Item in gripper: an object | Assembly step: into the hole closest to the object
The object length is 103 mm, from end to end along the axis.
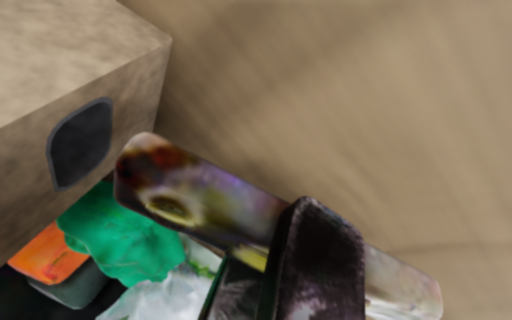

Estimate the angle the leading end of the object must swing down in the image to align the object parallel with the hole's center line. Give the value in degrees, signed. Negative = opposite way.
-7

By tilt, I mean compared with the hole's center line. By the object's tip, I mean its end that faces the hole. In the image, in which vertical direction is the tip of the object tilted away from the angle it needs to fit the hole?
Down

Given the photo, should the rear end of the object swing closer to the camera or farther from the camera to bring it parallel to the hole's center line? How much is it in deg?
7° closer

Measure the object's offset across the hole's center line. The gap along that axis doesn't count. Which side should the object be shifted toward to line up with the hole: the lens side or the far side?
the far side

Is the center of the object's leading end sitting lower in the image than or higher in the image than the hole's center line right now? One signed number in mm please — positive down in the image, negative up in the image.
-1.6

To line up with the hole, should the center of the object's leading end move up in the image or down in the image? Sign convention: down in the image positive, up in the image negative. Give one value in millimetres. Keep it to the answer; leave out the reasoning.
+1.6

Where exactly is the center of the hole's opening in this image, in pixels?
[84, 146]

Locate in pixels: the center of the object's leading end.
[122, 163]

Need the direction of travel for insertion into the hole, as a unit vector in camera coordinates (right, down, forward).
[-0.84, -0.54, -0.06]

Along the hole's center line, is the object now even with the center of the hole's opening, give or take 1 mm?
No

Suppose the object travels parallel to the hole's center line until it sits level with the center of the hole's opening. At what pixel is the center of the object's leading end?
[67, 129]

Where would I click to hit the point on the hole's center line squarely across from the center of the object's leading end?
[130, 176]

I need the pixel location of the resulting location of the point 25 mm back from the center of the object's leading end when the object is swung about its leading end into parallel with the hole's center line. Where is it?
[202, 214]
